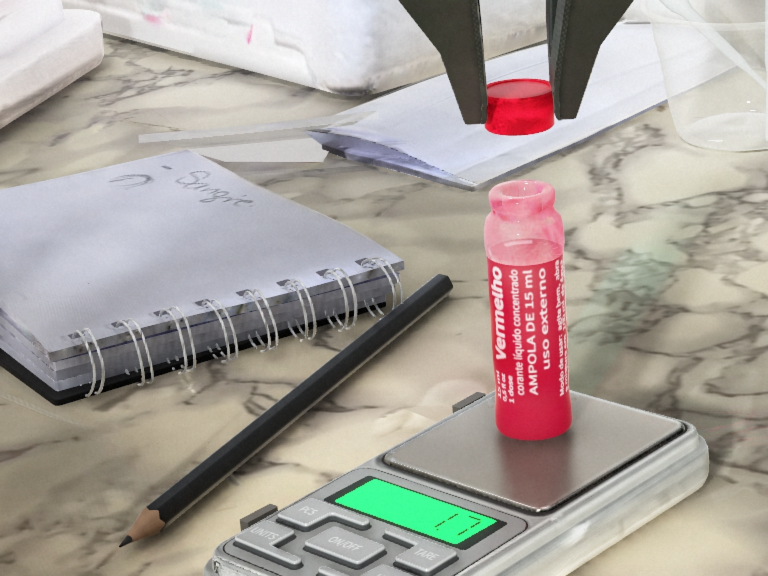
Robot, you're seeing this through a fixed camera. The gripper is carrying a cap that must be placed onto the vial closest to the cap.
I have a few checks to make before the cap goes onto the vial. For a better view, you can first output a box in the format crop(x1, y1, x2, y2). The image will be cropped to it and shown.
crop(470, 60, 650, 240)
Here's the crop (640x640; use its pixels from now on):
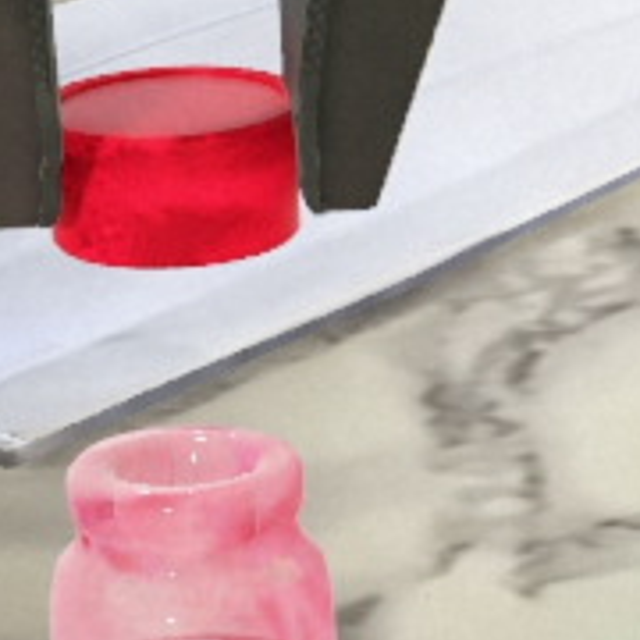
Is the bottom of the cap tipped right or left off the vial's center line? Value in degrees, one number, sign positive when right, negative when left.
0.1
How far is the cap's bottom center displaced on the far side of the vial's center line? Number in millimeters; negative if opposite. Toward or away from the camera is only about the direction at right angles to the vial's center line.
-5
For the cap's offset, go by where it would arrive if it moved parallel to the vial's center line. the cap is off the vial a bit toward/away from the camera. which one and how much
toward, 5 mm
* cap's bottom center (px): (176, 235)
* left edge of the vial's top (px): (64, 466)
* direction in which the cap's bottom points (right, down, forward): [0.07, 0.94, 0.34]
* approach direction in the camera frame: [0.07, 0.93, 0.36]
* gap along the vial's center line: 17 mm
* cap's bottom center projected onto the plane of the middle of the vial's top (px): (189, 484)
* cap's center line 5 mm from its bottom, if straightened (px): (172, 160)
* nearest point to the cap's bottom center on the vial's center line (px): (170, 212)
